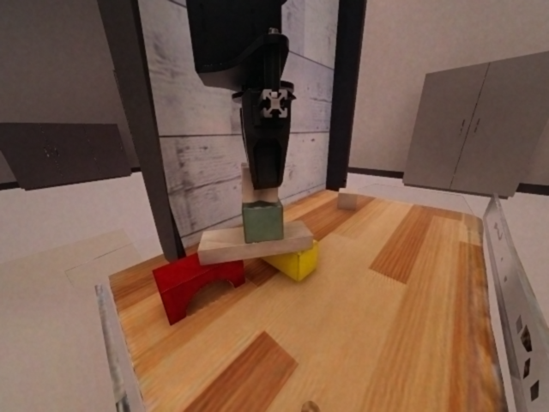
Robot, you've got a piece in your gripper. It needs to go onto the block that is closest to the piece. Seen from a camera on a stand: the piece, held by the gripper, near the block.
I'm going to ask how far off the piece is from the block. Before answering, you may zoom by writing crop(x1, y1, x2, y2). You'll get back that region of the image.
crop(210, 150, 310, 250)
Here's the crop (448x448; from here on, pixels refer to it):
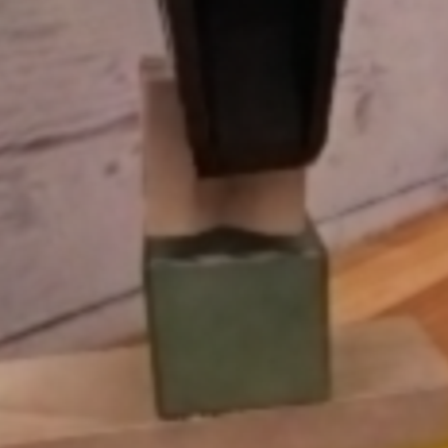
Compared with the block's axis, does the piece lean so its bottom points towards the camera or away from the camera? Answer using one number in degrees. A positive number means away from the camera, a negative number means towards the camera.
-1
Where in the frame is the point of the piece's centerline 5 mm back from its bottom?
(218, 184)
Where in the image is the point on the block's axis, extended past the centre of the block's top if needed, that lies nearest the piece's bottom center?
(228, 207)
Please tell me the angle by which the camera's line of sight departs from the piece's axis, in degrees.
73°
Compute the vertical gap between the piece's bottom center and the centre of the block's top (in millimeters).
3.2 mm
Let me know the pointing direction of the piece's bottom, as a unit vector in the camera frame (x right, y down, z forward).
[-0.03, 0.94, 0.34]
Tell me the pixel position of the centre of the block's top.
(229, 225)
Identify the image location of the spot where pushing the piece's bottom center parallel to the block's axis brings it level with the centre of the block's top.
(219, 231)
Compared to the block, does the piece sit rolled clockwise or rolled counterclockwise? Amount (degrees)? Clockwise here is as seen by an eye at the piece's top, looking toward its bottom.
Counterclockwise, 2°
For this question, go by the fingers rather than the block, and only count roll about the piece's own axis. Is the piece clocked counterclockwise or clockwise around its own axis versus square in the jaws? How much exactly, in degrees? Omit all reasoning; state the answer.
0°
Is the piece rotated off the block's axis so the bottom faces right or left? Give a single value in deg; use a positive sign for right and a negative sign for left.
-4
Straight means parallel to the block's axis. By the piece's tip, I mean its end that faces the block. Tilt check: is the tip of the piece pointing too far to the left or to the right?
left
